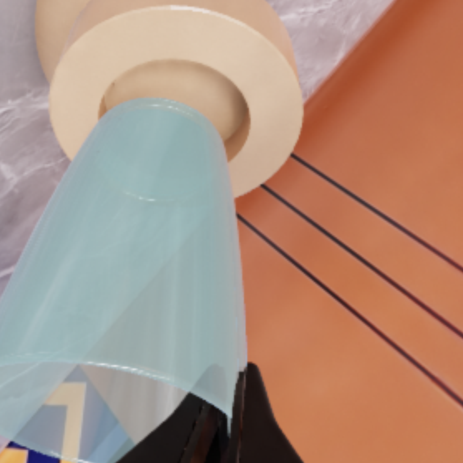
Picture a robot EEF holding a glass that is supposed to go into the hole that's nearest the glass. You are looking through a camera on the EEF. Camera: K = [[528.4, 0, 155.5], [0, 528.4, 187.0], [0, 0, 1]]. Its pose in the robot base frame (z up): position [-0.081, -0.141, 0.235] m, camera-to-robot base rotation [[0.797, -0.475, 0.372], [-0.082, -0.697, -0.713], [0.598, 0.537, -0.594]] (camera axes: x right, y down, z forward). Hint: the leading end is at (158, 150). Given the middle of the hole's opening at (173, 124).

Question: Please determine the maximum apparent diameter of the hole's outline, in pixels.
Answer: 152 px

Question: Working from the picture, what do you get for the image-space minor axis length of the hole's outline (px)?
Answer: 119 px

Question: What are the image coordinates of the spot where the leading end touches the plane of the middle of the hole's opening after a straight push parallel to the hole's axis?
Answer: (159, 135)

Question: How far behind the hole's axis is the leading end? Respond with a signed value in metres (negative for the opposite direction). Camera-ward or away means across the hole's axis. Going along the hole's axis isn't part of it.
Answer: 0.007

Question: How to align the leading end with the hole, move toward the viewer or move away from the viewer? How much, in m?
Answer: toward, 0.007 m

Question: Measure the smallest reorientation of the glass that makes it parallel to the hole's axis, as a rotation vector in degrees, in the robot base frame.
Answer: [0, 3, 0]

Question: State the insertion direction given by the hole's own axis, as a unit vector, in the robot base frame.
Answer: [0.66, 0.00, -0.75]

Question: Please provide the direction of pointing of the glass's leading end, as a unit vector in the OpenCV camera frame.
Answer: [0.14, -0.72, 0.68]

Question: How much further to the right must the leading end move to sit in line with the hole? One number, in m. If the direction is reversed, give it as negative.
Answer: 0.005

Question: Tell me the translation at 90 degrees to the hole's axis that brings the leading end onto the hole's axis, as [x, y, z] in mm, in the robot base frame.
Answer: [4.8, 5.9, 4.2]

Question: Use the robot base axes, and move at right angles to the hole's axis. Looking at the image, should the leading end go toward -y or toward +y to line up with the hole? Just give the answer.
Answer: +y

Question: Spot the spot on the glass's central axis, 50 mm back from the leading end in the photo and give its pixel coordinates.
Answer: (139, 242)

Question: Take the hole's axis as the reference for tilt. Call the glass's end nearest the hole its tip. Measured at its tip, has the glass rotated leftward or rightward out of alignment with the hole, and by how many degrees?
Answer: Rightward, 3.3°

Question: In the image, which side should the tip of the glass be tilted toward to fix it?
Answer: Left
